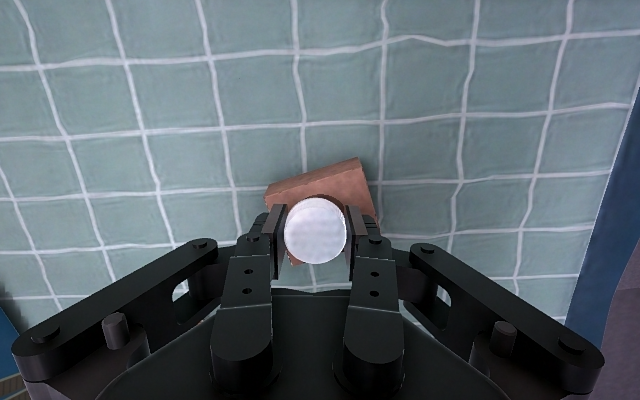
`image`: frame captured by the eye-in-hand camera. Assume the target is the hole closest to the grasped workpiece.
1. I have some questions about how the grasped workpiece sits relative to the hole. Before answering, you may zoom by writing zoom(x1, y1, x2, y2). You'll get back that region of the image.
zoom(220, 130, 370, 280)
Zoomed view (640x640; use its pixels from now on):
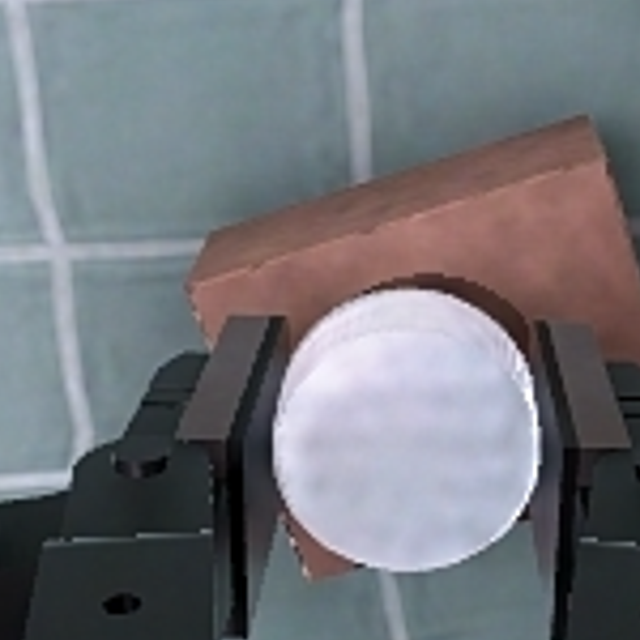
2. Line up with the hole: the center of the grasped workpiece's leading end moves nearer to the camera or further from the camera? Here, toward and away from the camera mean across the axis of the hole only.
Further
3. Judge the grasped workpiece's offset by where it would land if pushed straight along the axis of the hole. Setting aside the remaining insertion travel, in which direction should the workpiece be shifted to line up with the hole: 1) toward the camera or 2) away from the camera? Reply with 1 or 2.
2
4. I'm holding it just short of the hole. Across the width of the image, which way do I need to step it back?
To the right.
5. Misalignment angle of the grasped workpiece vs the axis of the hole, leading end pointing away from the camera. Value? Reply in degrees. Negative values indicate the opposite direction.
1.9
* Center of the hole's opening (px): (427, 385)
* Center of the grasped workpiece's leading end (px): (407, 406)
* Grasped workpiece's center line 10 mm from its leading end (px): (406, 443)
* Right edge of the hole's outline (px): (546, 386)
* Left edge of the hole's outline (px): (308, 384)
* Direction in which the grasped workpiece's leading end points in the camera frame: [0.00, -0.34, 0.94]
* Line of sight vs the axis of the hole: 25.4°
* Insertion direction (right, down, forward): [0.00, -0.37, 0.93]
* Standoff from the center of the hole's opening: 21.0 mm
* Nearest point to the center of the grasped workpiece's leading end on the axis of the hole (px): (428, 459)
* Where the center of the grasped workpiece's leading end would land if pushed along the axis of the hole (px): (408, 337)
